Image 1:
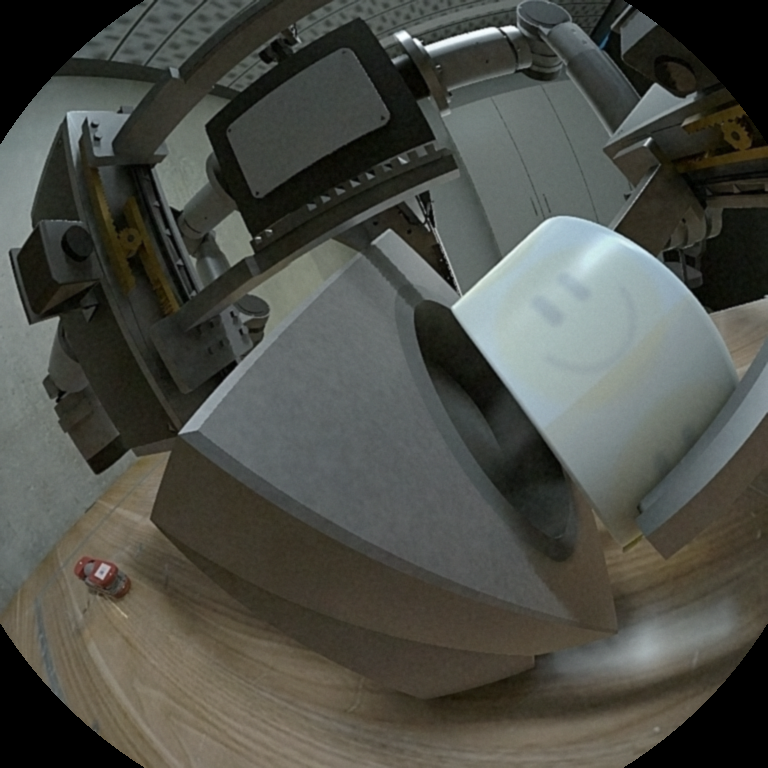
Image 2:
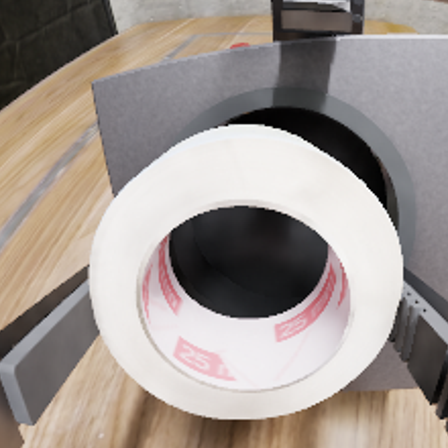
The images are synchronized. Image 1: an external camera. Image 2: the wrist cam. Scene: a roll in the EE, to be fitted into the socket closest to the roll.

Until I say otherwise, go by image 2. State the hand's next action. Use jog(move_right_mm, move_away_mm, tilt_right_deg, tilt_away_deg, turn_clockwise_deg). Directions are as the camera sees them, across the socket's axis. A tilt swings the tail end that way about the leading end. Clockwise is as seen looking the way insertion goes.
jog(7.2, -6.6, -9, 3, 0)
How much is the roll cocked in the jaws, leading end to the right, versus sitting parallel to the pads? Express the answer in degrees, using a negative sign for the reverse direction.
0
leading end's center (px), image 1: (545, 425)
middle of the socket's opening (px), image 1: (507, 407)
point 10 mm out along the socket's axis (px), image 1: (540, 386)
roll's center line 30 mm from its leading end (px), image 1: (640, 341)
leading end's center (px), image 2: (243, 250)
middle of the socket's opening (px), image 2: (279, 229)
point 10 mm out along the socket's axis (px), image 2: (275, 243)
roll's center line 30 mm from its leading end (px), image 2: (241, 311)
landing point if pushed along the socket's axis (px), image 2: (247, 240)
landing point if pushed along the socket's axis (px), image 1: (519, 440)
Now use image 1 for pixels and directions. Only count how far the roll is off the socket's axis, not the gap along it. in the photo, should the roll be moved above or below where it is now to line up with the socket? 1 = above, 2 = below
1
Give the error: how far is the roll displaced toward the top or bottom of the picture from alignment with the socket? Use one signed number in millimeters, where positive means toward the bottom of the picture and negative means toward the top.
+8 mm
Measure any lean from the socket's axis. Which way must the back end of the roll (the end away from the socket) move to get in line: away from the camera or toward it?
Toward it
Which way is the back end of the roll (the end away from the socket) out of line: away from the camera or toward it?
Away from the camera
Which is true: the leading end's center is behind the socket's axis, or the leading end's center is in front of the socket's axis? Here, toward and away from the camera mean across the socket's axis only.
in front
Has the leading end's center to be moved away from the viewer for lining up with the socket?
yes
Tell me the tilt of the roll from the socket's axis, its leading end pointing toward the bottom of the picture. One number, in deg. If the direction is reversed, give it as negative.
+6
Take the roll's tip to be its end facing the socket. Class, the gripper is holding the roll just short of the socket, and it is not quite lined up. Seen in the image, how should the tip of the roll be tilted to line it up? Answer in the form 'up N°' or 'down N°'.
up 6°
